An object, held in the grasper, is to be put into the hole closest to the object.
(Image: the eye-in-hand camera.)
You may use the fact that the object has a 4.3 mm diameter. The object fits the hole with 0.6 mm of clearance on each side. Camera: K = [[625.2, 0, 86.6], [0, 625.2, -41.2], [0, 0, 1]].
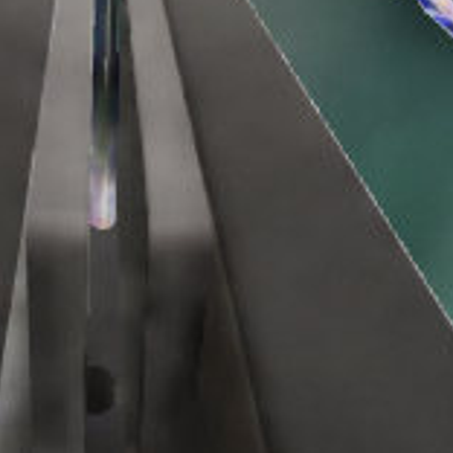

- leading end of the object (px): [102, 221]
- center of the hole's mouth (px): [93, 389]
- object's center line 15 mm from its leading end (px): [104, 107]
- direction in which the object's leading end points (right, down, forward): [-0.01, 0.95, 0.31]
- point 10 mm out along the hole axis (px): [96, 327]
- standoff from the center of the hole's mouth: 16.4 mm
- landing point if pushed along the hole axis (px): [97, 320]
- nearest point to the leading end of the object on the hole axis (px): [98, 284]
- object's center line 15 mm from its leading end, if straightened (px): [106, 113]
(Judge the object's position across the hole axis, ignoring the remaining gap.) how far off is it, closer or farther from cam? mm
farther, 8.5 mm
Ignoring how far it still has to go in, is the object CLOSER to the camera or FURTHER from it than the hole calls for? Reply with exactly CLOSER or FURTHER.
FURTHER
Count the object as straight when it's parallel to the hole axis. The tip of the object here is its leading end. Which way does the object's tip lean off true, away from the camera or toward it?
Toward
